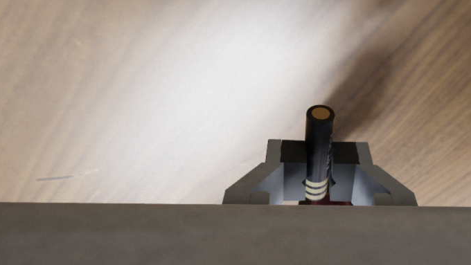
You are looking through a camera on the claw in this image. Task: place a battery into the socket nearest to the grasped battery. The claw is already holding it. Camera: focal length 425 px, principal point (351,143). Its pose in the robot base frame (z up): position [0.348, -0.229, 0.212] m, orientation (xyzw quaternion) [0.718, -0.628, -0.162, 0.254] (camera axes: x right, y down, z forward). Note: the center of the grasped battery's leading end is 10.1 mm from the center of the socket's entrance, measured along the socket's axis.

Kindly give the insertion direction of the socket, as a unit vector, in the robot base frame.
[-1.00, 0.00, 0.00]

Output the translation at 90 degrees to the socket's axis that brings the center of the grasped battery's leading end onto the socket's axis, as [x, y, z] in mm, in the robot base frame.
[0.0, -8.8, -3.5]

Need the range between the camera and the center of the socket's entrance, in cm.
19.2 cm

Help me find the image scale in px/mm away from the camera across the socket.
1.5

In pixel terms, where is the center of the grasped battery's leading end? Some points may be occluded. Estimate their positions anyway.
(314,193)

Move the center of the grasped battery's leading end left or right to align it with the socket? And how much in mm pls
right, 8 mm

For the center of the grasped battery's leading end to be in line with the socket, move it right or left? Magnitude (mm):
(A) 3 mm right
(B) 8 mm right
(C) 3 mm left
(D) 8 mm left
B

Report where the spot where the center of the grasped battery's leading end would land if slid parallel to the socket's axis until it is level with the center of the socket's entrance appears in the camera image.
(311,210)

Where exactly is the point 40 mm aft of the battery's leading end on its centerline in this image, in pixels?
(319,122)

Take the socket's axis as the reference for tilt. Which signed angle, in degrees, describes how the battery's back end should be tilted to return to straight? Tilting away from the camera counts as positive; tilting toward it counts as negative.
+10°

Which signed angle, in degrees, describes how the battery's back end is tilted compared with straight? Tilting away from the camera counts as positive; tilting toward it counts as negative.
-10°

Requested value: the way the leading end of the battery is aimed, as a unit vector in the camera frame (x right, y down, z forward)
[-0.11, 0.71, 0.69]

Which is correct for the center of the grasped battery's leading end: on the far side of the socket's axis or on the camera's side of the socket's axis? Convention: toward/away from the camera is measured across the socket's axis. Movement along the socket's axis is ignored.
camera's side

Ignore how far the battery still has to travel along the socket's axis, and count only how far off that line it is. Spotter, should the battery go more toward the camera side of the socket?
No

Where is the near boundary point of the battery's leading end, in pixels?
(312,202)

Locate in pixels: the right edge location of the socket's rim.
(347,208)

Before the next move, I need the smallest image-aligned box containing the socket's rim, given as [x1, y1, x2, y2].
[314, 195, 347, 218]

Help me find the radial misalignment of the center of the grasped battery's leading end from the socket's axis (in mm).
9 mm
